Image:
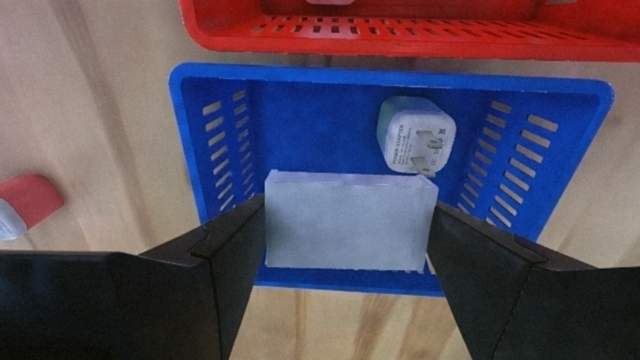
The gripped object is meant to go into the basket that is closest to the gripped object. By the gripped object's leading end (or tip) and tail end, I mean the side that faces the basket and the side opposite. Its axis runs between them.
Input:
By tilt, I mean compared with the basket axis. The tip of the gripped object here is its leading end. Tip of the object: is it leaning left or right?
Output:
Left.
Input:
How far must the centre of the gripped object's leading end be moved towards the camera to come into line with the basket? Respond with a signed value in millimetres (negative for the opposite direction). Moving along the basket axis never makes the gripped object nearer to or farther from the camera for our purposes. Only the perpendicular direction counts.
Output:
-4.9
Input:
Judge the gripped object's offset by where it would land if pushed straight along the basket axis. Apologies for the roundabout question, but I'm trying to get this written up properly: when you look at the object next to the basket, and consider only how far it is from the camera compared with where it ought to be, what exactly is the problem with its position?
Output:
It's too close to the camera
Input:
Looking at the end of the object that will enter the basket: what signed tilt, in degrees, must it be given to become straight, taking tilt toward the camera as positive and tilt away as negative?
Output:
10°
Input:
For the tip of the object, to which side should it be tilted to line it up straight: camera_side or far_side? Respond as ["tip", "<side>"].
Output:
["tip", "camera_side"]
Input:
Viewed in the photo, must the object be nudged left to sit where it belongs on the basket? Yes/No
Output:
No
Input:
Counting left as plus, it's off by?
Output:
10.4 mm
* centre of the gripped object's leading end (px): [344, 211]
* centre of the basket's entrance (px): [369, 207]
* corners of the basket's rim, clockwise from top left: [176, 75], [607, 93], [498, 296], [220, 279]
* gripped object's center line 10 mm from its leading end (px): [347, 223]
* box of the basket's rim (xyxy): [176, 75, 607, 296]
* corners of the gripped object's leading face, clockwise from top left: [271, 169], [423, 174], [410, 249], [272, 245]
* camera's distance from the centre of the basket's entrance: 12.0 cm
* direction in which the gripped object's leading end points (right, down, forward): [-0.02, -0.32, 0.95]
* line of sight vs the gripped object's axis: 26°
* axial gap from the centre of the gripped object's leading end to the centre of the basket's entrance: 7.3 mm
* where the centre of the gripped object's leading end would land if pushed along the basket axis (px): [344, 201]
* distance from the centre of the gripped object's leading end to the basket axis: 11.5 mm
